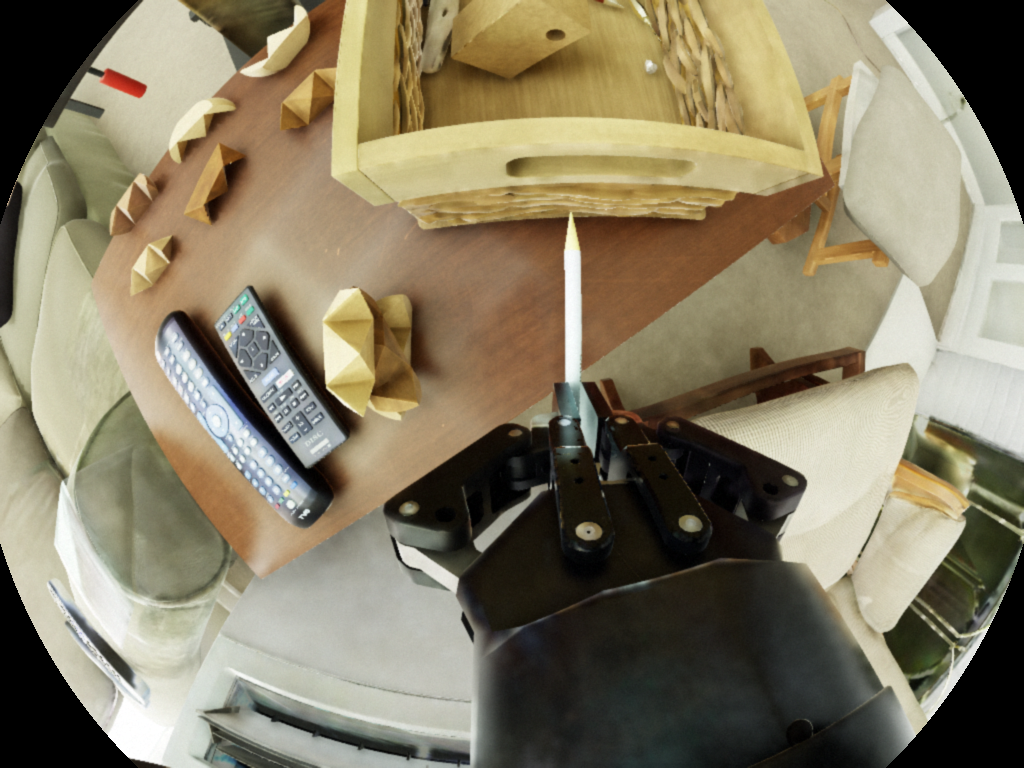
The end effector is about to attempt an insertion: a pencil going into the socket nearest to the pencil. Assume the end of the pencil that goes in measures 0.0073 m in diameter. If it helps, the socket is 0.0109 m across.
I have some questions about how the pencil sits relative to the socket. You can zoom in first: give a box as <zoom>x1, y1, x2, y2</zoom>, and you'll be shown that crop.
<zoom>370, 0, 740, 370</zoom>
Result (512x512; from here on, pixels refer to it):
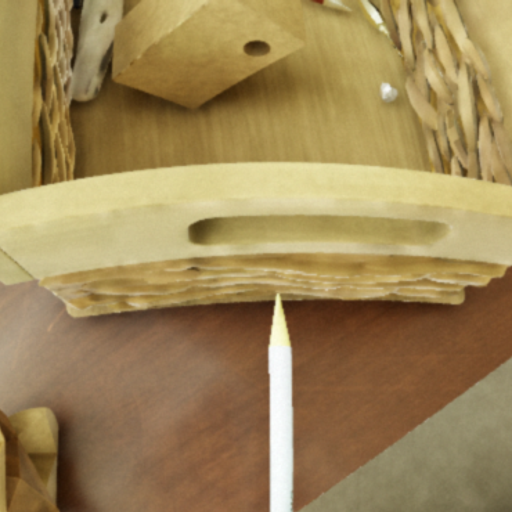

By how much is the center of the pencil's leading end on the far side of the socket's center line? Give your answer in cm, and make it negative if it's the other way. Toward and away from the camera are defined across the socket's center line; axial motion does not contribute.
0.04

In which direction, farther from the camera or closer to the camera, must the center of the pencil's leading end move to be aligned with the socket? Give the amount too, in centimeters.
0.04 cm closer
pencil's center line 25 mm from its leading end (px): (280, 364)
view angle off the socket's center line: 48°
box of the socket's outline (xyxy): [243, 40, 270, 56]
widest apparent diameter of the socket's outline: 28 px
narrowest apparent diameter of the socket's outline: 16 px
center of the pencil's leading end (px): (278, 293)
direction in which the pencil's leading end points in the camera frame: [-0.02, -0.98, -0.20]
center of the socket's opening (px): (256, 48)

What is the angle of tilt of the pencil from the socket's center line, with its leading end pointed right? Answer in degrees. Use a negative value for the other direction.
0
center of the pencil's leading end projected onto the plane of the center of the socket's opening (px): (261, 49)
